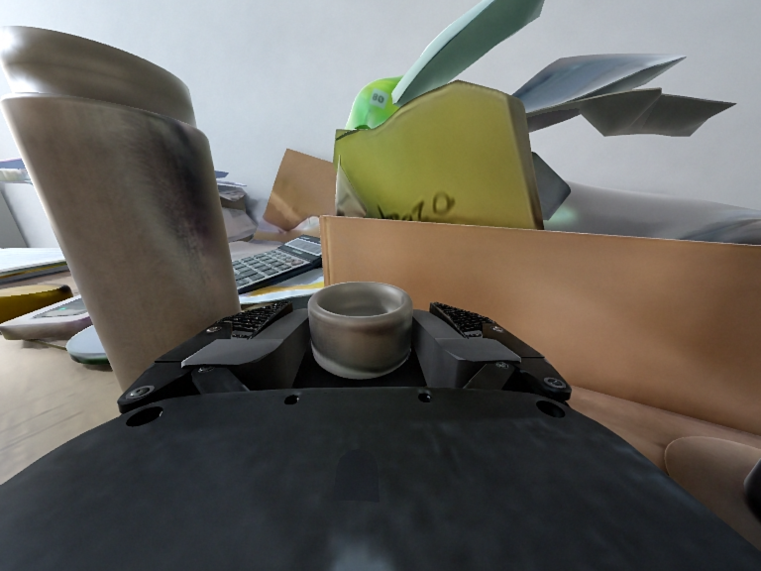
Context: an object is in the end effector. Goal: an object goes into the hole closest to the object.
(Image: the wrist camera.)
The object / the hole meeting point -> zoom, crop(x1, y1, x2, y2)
crop(250, 270, 420, 440)
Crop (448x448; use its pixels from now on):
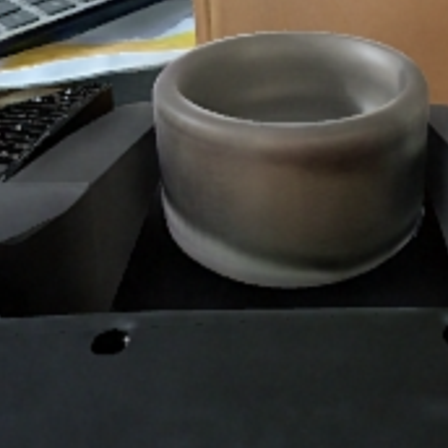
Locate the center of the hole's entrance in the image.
(299, 200)
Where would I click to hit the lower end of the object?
(295, 206)
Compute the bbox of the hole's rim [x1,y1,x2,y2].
[173, 141, 423, 286]
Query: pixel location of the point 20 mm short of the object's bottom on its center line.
(295, 134)
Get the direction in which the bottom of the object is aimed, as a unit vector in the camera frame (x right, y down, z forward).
[-0.02, 0.94, 0.33]
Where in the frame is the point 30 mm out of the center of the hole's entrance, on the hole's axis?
(298, 92)
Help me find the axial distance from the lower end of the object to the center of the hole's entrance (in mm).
1.5
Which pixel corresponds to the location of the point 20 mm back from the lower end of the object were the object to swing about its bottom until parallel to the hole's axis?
(295, 133)
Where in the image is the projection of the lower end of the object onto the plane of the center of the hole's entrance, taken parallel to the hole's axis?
(295, 211)
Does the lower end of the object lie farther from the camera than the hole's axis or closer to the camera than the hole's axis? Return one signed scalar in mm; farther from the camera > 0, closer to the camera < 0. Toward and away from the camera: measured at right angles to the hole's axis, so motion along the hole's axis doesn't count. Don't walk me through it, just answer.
-4.9
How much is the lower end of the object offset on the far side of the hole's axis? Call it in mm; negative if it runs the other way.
-4.9
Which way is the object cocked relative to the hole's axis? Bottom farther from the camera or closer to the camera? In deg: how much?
0°
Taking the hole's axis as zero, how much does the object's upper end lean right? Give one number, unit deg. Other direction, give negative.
0
